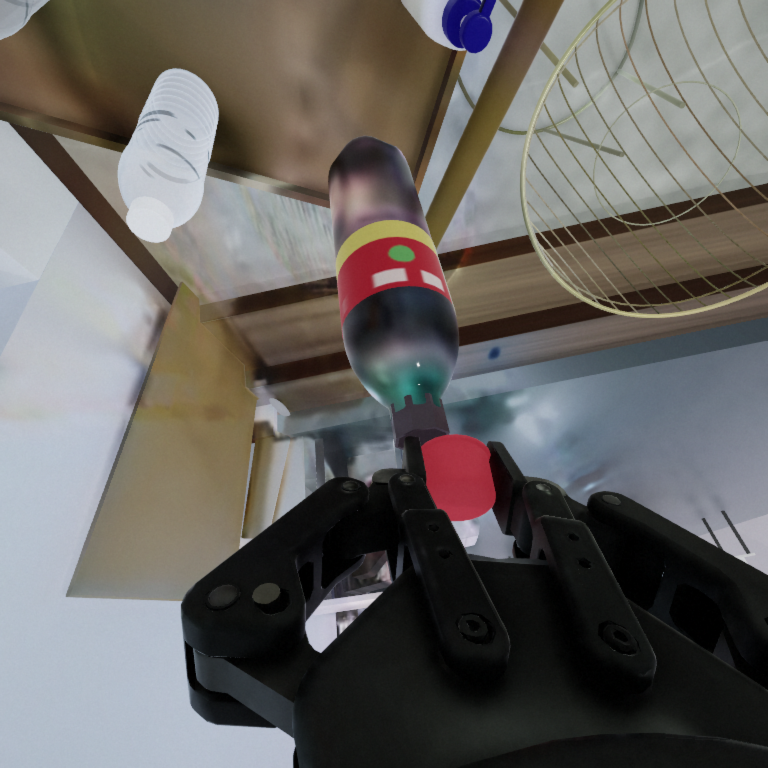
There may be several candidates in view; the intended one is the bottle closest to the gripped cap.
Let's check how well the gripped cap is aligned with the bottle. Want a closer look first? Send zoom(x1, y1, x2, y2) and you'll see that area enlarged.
zoom(360, 360, 550, 550)
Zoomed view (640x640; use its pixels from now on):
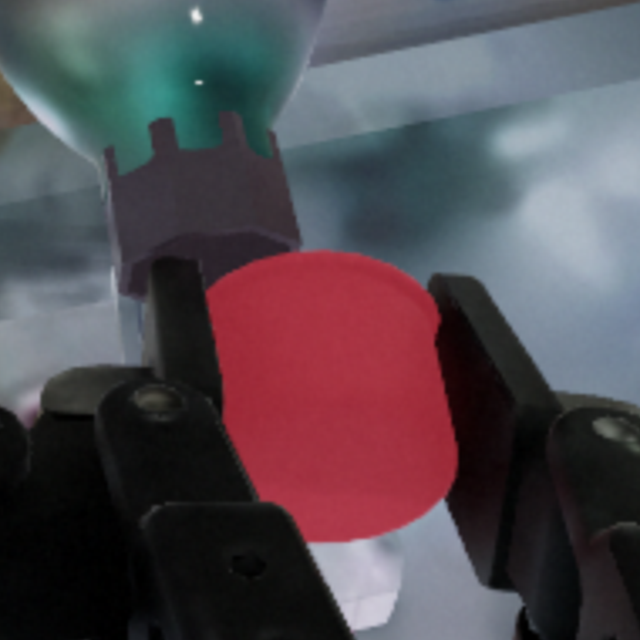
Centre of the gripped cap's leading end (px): [311, 336]
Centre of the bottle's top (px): [207, 270]
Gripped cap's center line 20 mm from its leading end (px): [327, 471]
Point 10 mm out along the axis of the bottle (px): [222, 340]
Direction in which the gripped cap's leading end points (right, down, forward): [0.05, -0.63, 0.78]

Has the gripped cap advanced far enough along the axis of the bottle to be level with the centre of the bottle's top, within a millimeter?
No
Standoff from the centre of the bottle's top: 12 mm
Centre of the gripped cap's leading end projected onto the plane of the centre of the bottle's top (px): [289, 253]
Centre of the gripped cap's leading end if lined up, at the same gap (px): [225, 354]

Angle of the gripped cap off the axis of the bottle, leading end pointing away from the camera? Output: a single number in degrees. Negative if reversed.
20

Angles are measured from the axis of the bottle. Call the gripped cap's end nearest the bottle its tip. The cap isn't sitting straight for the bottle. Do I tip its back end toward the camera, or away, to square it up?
Away

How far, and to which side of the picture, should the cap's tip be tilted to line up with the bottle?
7° to the left

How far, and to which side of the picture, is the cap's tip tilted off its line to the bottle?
7° to the right
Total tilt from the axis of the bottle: 21°
